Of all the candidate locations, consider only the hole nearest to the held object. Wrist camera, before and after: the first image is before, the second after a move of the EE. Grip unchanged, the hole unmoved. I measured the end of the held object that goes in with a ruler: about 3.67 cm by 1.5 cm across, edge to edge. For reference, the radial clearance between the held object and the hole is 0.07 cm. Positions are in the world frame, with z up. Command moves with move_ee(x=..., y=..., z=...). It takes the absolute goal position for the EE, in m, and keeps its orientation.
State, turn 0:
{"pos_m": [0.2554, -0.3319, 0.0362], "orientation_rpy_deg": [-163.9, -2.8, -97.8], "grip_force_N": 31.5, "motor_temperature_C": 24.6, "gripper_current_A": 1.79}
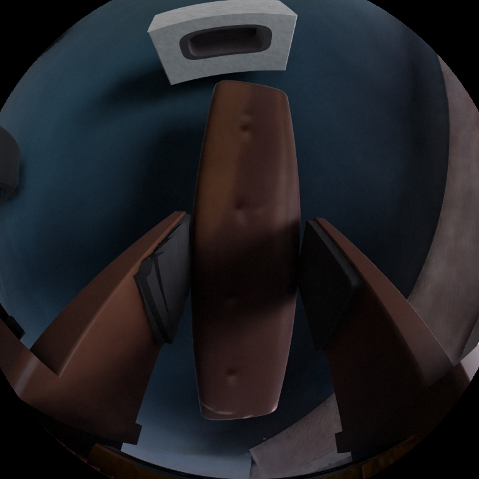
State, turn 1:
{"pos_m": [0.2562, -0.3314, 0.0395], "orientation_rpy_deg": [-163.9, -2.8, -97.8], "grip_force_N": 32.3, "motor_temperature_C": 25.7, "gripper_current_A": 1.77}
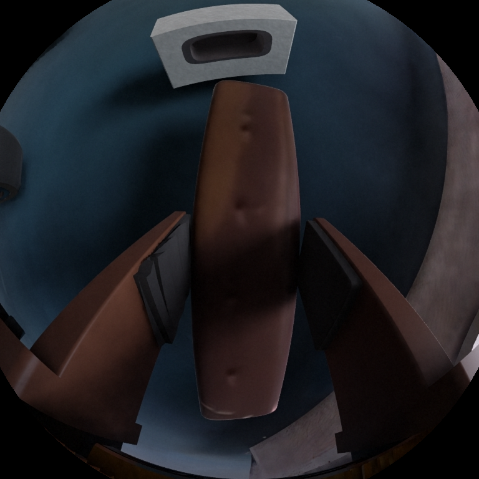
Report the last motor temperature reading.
25.7 C

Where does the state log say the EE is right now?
[0.2562, -0.3314, 0.0395]

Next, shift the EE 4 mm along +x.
move_ee(x=0.2602, y=-0.3314, z=0.0395)
